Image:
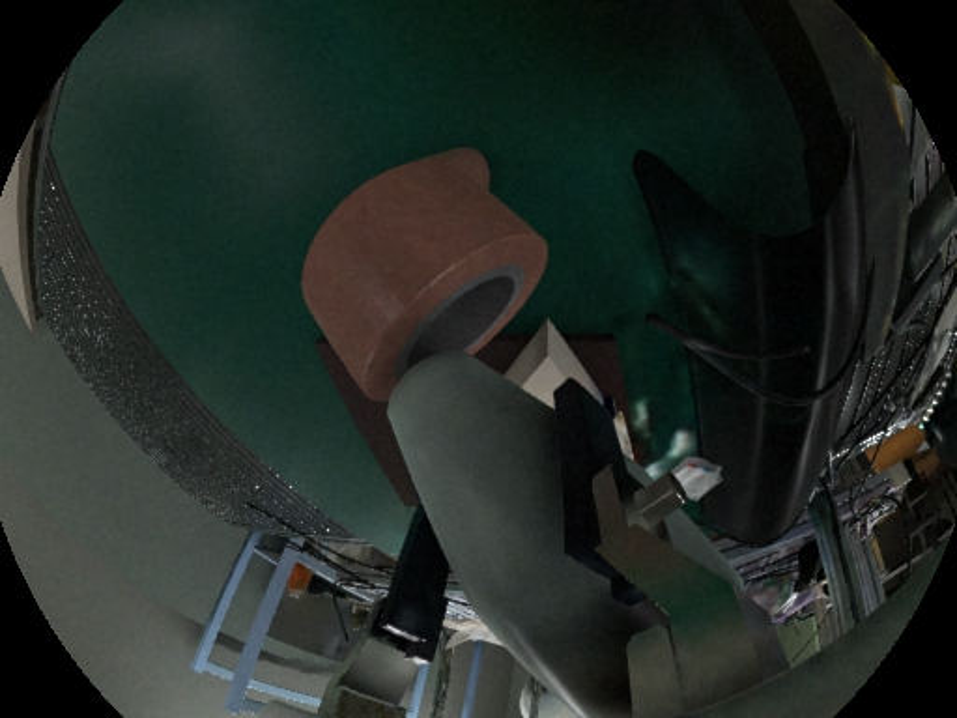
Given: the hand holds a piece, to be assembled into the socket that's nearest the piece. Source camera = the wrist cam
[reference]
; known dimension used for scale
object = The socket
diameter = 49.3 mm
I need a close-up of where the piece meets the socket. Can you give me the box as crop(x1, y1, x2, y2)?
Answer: crop(250, 140, 760, 650)
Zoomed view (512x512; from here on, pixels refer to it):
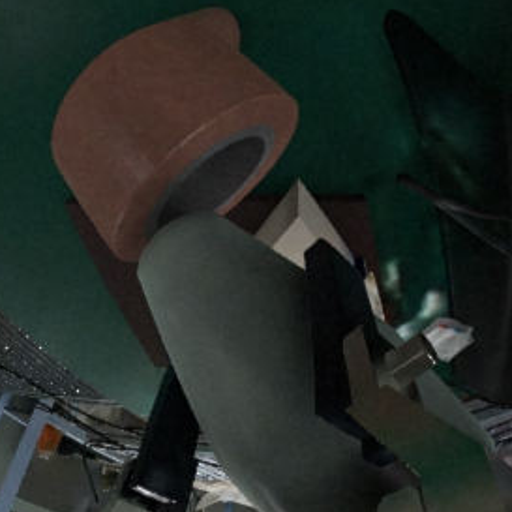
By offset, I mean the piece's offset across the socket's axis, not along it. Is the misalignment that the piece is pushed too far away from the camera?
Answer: No
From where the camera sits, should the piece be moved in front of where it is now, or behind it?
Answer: behind
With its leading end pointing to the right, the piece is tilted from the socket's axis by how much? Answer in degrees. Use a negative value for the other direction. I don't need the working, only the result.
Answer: 0.9
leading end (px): [166, 229]
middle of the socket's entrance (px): [213, 187]
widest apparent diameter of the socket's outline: 138 px
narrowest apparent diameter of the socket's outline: 45 px
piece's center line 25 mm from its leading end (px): [211, 287]
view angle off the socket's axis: 71.7°
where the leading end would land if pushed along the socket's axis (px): [162, 223]
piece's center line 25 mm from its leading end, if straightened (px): [212, 286]
